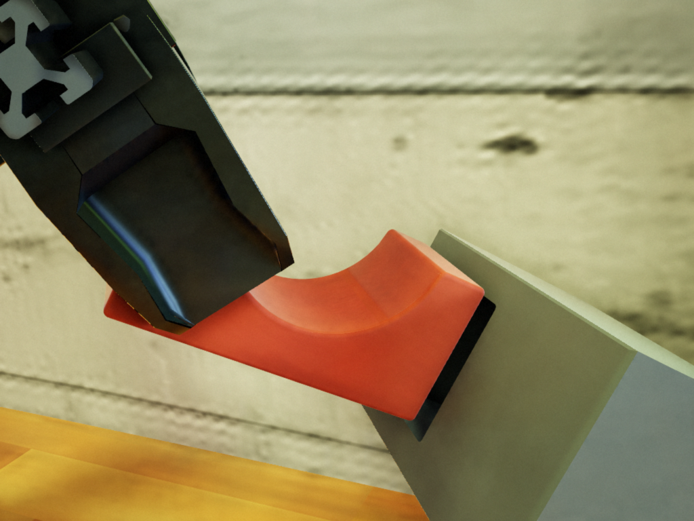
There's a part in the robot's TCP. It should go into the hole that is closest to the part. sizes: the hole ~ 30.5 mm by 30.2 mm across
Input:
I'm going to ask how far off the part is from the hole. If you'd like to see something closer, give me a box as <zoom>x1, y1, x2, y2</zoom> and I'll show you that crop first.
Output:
<zoom>280, 100, 670, 490</zoom>
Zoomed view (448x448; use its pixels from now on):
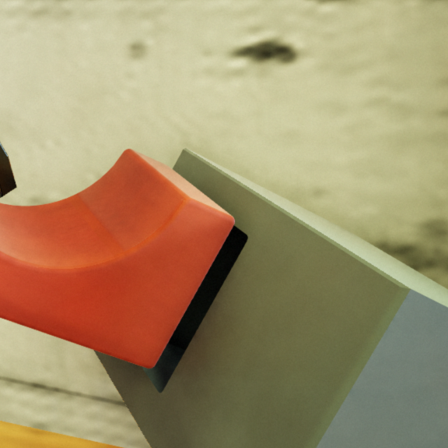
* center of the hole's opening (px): (171, 281)
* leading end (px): (162, 261)
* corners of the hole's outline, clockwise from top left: (180, 185), (249, 236), (160, 395), (108, 317)
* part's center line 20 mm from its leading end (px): (67, 221)
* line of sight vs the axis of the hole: 61°
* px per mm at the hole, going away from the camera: 2.7
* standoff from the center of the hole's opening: 3.4 mm
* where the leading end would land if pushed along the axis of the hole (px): (178, 268)

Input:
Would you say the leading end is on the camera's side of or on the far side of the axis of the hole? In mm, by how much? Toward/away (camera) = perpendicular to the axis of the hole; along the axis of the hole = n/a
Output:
camera's side, 0.5 mm

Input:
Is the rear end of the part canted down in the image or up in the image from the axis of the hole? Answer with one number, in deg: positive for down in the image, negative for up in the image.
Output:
1

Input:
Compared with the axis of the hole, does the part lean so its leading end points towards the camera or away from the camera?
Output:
away

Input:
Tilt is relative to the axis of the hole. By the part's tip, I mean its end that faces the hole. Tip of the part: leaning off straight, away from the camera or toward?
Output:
Away

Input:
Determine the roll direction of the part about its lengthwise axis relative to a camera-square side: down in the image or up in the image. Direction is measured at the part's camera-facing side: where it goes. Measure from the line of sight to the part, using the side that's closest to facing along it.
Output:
down

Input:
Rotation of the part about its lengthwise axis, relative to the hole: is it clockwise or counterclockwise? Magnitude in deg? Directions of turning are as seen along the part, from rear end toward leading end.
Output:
clockwise, 1°
